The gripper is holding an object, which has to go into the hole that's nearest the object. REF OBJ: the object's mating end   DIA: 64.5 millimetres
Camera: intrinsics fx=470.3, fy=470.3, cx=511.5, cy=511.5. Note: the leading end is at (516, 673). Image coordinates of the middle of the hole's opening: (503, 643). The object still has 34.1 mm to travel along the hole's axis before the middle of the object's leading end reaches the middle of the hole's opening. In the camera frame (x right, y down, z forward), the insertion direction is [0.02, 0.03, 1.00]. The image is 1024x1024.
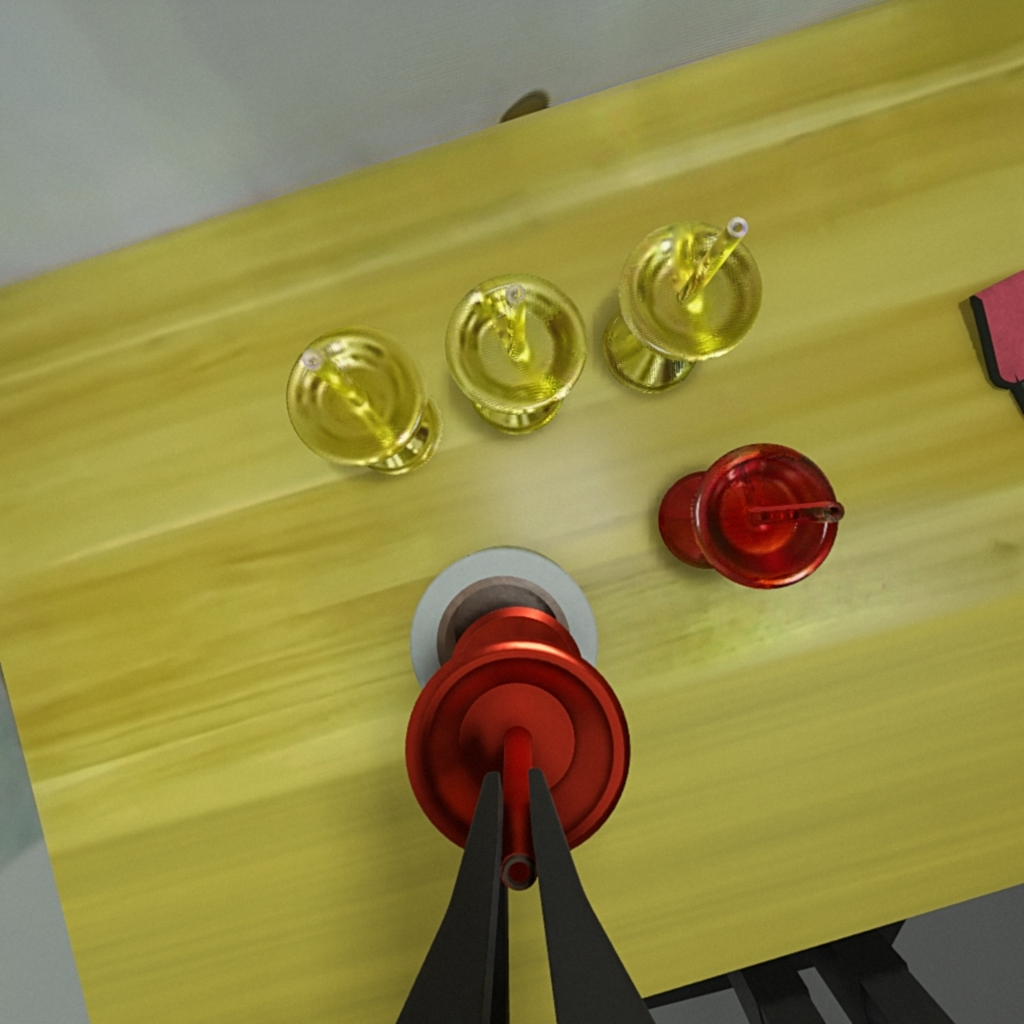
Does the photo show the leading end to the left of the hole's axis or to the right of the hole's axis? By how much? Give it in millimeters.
7.6 mm right
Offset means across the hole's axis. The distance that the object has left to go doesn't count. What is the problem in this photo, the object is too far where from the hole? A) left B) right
B
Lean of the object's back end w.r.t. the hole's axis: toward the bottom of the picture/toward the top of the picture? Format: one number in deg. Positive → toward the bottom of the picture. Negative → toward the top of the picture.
1
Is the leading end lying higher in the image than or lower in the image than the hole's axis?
lower
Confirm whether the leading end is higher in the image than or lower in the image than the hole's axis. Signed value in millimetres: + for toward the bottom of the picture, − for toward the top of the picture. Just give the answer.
6.0
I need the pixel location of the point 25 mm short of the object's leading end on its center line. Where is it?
(517, 692)
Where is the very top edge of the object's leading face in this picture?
(516, 606)
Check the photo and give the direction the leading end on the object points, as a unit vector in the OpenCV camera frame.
[0.01, 0.01, 1.00]
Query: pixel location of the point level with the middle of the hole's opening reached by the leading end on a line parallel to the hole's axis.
(517, 654)
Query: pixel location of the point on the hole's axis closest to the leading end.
(501, 660)
